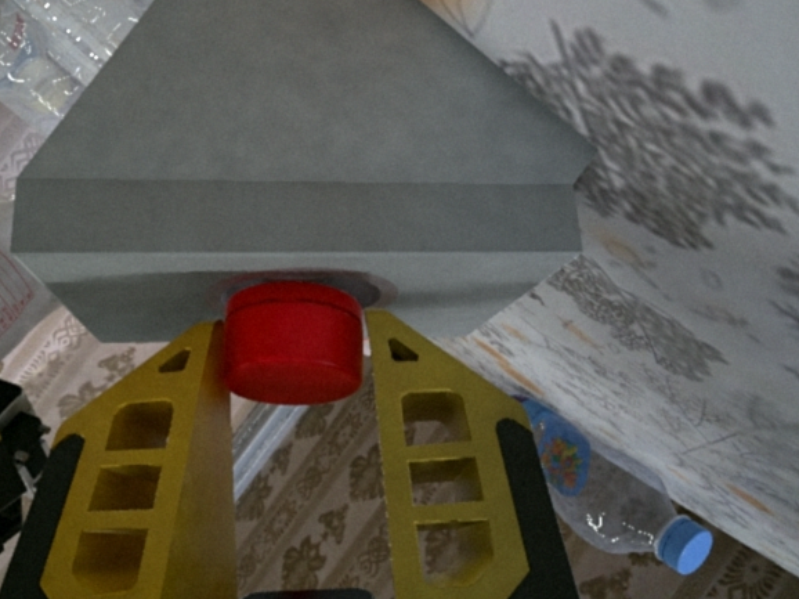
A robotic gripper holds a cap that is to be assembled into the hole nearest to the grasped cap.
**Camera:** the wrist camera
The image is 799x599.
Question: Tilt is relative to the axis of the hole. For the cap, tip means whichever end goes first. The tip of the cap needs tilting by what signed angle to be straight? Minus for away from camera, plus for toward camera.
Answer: +10°
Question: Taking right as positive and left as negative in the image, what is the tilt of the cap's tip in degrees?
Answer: 3°
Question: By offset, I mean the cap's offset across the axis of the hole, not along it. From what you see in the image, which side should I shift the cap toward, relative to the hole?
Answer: The right
